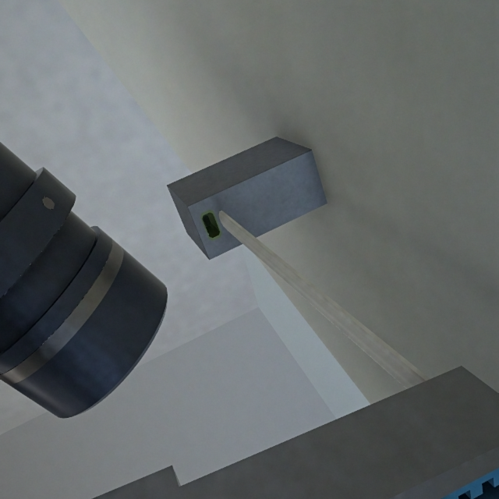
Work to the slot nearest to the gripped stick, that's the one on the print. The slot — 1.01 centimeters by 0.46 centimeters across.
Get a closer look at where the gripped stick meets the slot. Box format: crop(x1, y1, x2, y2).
crop(170, 160, 270, 260)
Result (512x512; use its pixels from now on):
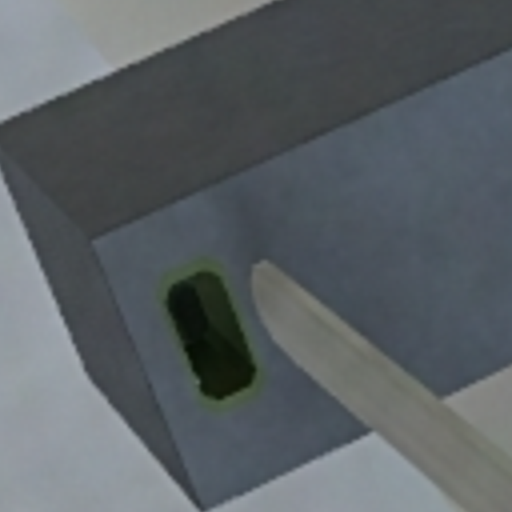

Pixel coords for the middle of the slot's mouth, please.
(211, 336)

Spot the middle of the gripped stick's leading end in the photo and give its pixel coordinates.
(263, 295)

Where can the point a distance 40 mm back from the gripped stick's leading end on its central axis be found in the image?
(469, 470)

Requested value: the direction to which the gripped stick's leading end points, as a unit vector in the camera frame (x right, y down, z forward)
[-0.36, -0.32, 0.88]

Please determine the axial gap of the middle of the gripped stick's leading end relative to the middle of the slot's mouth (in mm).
4.6 mm

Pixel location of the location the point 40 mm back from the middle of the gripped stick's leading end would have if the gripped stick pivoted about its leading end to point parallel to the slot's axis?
(461, 473)

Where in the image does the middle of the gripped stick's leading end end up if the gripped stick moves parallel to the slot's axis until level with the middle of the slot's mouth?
(244, 278)

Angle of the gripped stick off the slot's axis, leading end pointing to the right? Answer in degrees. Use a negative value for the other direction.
-1

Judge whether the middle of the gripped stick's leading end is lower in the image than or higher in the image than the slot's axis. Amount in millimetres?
higher, 4.2 mm

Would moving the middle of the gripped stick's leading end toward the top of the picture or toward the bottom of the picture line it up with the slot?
down
